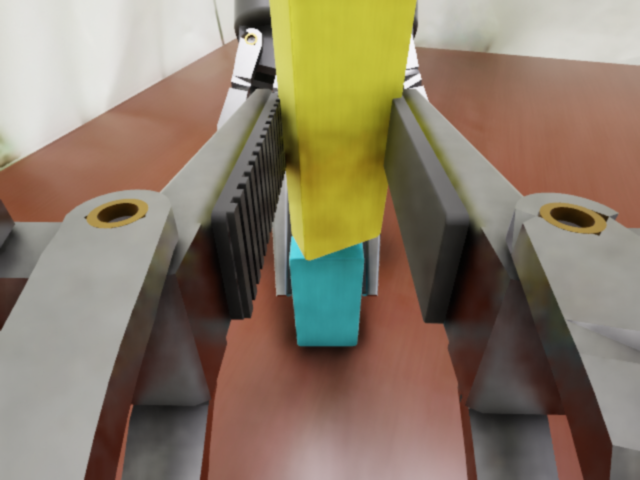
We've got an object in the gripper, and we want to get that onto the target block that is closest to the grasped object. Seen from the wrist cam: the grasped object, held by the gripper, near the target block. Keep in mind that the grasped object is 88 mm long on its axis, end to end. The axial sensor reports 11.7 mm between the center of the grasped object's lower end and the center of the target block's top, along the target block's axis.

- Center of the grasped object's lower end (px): (336,236)
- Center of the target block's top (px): (326,245)
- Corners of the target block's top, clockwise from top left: (291,233), (361,232), (364,258), (288,259)
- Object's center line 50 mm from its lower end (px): (340,104)
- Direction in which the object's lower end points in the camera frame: [0.01, 0.67, 0.74]
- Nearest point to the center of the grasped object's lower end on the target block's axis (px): (326,222)
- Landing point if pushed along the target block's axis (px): (335,259)
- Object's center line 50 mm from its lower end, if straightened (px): (337,95)
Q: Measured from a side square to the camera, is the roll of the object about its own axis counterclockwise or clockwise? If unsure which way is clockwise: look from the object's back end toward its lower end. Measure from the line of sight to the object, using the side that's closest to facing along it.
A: Counterclockwise
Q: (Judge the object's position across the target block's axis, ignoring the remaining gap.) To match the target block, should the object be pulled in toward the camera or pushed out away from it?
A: Pushed out
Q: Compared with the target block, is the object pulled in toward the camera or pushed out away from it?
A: Pulled in
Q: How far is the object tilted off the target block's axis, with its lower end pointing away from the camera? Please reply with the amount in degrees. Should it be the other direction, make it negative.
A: +6
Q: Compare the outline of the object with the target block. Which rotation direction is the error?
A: Counterclockwise
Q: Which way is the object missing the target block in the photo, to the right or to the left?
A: It's missing it to the right.
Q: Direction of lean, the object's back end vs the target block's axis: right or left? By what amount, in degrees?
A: Right, 1°
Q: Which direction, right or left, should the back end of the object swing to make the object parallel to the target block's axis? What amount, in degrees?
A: Left, 1°
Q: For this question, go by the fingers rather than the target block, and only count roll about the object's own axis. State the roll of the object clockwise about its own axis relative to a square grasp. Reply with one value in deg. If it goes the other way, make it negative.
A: -25
